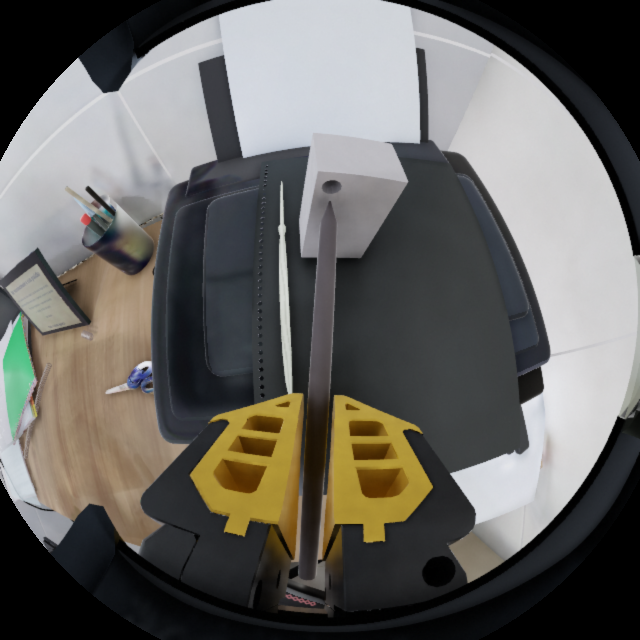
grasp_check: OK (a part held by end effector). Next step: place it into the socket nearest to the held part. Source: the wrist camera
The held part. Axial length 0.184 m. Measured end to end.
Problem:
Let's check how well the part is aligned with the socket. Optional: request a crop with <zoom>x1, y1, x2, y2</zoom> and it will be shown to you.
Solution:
<zoom>270, 150, 370, 250</zoom>
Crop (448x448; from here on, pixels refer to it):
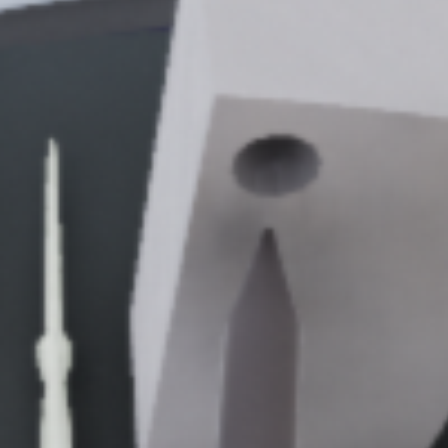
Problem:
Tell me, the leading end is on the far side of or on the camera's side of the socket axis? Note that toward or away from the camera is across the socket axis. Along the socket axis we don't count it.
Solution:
far side
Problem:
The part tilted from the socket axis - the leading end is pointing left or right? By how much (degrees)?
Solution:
8° right
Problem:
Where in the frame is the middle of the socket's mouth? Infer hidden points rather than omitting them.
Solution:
[276, 166]
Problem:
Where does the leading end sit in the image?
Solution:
[268, 229]
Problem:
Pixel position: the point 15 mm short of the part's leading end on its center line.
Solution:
[263, 330]
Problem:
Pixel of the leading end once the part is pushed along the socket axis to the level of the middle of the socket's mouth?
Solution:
[266, 218]
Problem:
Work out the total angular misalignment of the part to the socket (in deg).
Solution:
8
